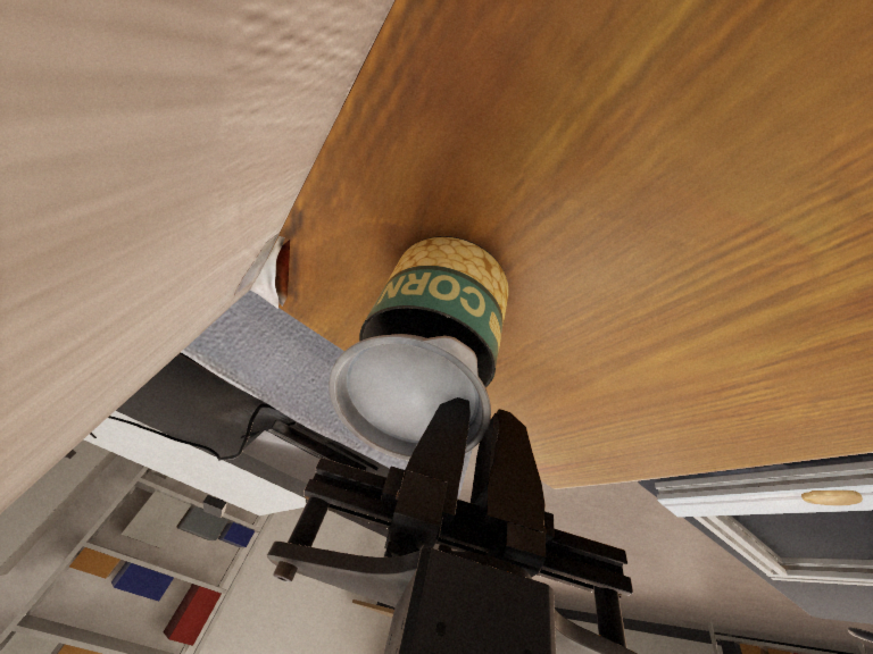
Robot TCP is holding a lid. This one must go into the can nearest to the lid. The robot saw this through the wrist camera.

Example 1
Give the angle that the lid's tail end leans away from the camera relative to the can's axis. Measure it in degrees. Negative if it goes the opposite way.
-15
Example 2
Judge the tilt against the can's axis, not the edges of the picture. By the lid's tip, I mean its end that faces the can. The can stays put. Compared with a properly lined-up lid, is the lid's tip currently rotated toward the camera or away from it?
The tip is rotated 15° away from the camera.
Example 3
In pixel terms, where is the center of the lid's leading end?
(412, 393)
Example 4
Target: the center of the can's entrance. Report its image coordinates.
(425, 358)
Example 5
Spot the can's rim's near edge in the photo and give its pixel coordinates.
(441, 314)
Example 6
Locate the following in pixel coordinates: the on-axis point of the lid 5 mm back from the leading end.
(409, 401)
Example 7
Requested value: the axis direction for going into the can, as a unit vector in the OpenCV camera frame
[0.25, -0.70, 0.67]
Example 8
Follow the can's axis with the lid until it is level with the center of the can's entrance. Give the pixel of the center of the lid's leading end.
(424, 358)
